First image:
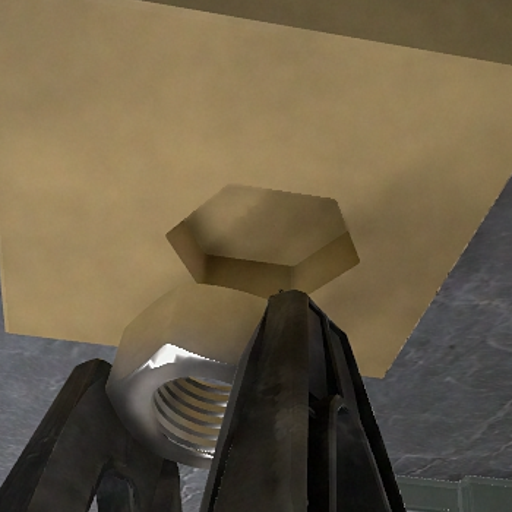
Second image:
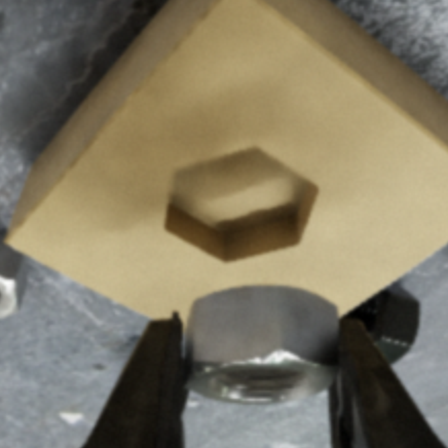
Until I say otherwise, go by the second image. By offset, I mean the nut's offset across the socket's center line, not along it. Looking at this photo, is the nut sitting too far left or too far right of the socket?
It's sitting too far right.
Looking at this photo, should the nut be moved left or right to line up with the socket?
It should be moved left.
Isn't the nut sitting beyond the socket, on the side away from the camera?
Yes
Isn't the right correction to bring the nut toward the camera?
Yes
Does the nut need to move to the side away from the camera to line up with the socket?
No
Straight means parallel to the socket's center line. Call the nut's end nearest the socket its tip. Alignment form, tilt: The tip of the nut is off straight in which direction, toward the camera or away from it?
The tip is off straight by 12° toward the camera.
